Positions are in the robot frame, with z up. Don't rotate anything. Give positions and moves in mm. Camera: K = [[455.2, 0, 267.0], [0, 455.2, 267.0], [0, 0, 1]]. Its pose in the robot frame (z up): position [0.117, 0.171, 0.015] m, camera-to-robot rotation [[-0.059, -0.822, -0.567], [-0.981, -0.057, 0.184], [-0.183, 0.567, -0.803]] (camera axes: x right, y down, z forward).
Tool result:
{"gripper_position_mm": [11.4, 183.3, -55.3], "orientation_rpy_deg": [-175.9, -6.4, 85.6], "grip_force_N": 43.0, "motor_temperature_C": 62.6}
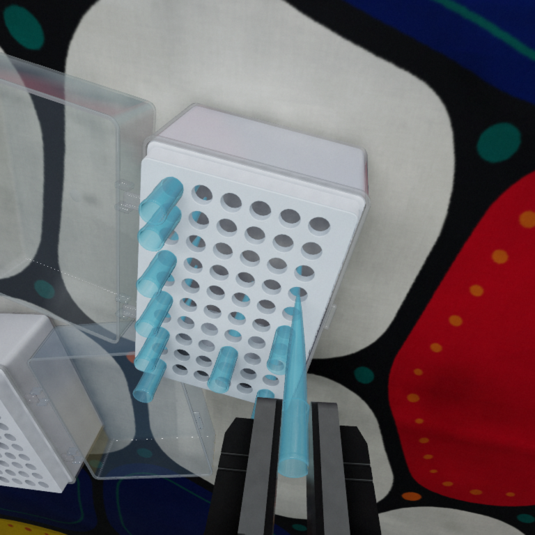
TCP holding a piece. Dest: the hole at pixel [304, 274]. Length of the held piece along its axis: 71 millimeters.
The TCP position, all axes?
[11.4, 183.3, -55.3]
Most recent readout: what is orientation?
[-175.9, -6.4, 85.6]
